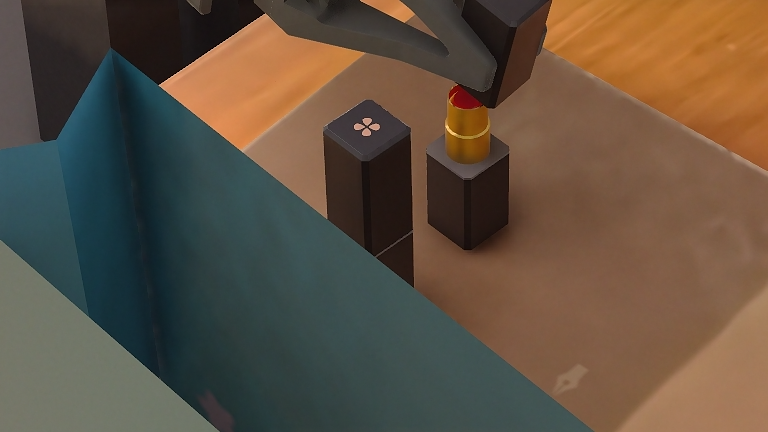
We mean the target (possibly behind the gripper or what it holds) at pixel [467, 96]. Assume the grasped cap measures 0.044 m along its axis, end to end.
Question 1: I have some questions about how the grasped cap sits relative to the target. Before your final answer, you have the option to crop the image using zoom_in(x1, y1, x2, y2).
zoom_in(420, 0, 600, 180)
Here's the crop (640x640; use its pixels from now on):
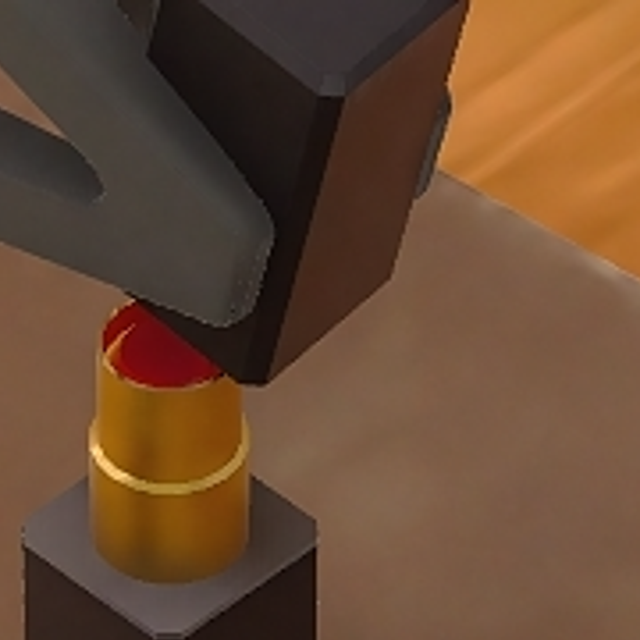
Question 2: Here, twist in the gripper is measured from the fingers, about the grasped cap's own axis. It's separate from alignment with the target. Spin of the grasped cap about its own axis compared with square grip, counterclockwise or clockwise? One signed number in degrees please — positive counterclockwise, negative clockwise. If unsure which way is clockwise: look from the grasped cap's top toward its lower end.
5
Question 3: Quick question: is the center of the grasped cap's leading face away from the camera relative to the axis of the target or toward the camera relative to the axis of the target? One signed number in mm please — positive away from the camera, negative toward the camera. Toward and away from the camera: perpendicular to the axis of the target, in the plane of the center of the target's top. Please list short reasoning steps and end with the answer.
Lower end at (241, 262), target at (169, 341)
Gap along the axis ≈ 8.5 mm
Pushed straight on, it lands at (241, 331)
Its miss has a component of 9.8 px away from the camera
Scale that way ≈ 7.71 px/mm
Offset = 9.8 / 7.71 = 1.3 mm
=> 1.3
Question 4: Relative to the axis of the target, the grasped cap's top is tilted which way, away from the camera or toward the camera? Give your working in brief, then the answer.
If it were straight, the grasped cap would be seen about 47° from end-on
It's seen about 38° from end-on
Its top leans 47 - 38 = 9° toward the camera, so its lower end points away from the camera
=> Toward
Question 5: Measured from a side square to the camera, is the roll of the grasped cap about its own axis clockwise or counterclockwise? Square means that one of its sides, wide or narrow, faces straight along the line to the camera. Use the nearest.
Clockwise
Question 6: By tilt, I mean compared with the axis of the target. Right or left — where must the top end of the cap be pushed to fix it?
It must be pushed to the left.
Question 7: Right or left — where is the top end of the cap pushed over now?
It is pushed over to the right.
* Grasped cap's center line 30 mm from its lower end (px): (296, 58)
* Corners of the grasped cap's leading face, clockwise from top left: (79, 257), (230, 130), (403, 268), (253, 396)
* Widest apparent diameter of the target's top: 148 px
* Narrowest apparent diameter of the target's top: 100 px
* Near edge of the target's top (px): (169, 393)
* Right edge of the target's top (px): (243, 341)
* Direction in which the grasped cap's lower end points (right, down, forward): [-0.13, 0.55, 0.82]
